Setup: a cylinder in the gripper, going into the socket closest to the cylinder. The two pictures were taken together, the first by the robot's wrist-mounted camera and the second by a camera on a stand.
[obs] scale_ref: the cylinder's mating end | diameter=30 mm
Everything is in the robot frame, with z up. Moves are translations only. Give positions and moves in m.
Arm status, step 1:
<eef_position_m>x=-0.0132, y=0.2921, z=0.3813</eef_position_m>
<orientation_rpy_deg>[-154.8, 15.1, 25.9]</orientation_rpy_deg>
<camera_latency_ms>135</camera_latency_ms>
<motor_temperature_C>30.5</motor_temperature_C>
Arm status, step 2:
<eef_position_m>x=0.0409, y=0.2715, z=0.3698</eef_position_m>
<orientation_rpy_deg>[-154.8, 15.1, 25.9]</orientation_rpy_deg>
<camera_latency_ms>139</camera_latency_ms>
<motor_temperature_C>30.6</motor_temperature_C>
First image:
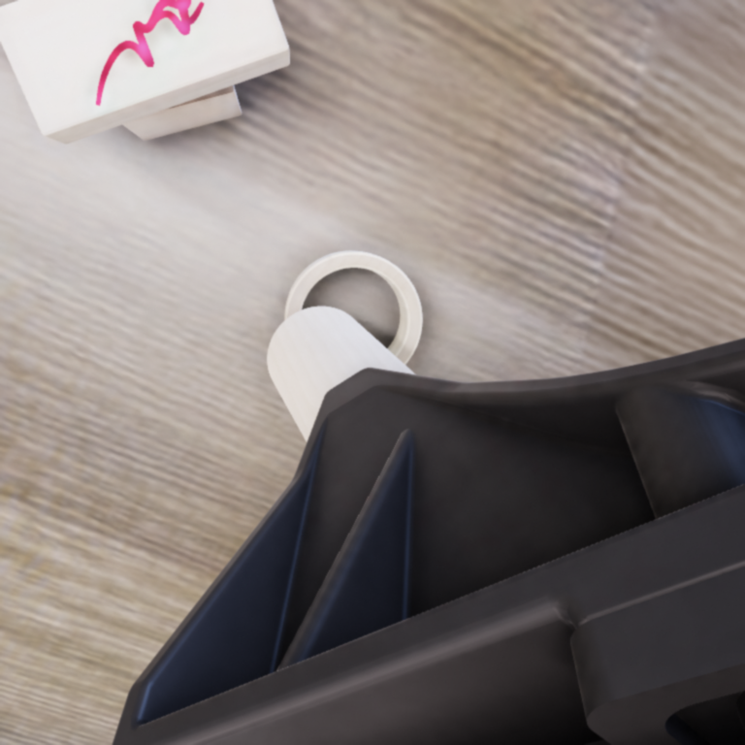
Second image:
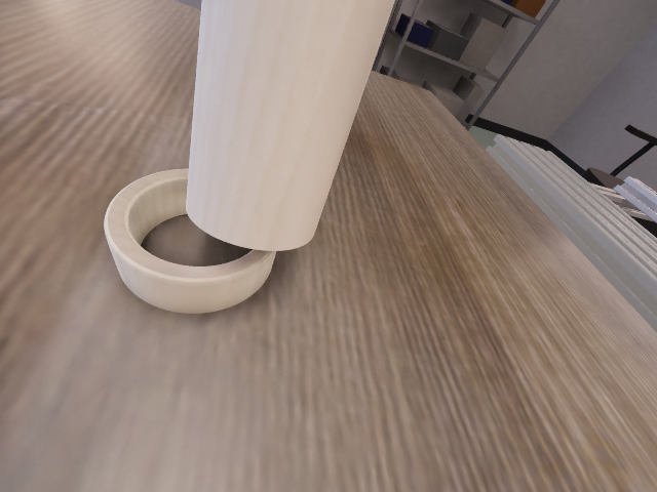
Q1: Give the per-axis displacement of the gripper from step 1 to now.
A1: x=0.0541, y=-0.0206, z=-0.0115
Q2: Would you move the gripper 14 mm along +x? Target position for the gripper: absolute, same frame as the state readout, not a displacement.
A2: x=0.0549, y=0.2715, z=0.3698
